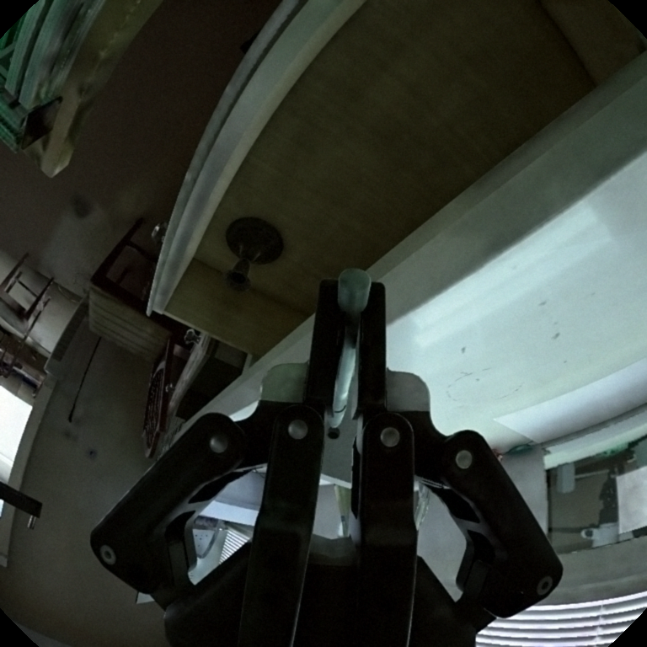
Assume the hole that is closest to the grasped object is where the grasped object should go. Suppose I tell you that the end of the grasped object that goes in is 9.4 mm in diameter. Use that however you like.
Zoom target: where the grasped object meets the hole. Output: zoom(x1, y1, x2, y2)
zoom(270, 380, 370, 480)
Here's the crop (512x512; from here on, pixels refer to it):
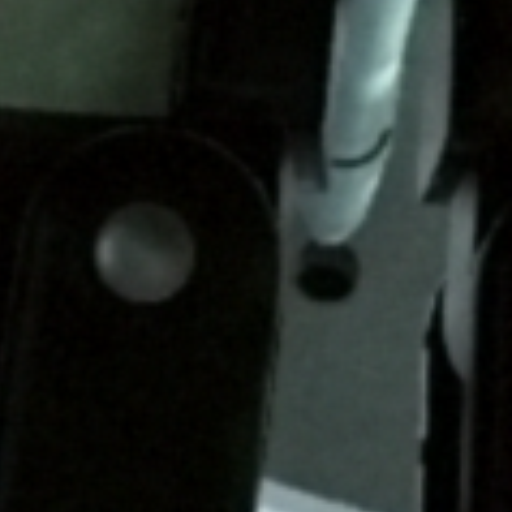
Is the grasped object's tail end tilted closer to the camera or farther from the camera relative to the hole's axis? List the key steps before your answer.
Leading end at (330, 223)
50 mm back along its center line: (345, 125)
If it were straight, that would be at (350, 95)
The difference has a component of 30.3 px closer to the camera
At about 8.18 px/mm, that's 30.3 / 8.18 = 3.7 mm
Its tail end leans asin(3.7 / 50) = 4° that way, so its leading end points farther from the camera
Final answer: Closer
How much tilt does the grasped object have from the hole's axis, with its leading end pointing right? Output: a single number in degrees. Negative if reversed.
0
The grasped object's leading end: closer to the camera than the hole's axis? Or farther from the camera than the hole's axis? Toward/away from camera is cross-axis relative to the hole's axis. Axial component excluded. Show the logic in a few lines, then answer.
Leading end at (330, 223), hole at (326, 270)
Gap along the axis ≈ 15.5 mm
Pushed straight in, it lands at (325, 252)
Its miss has a component of 17.7 px farther from the camera
Scale that way ≈ 6.22 px/mm
Offset = 17.7 / 6.22 = 2.8 mm
Final answer: Farther
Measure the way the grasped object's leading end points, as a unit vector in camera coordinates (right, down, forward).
[0.00, 0.53, 0.85]
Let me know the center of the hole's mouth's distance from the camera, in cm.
23.5 cm
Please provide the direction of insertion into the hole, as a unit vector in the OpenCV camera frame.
[-0.01, 0.59, 0.81]
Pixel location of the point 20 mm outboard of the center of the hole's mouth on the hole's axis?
(332, 233)
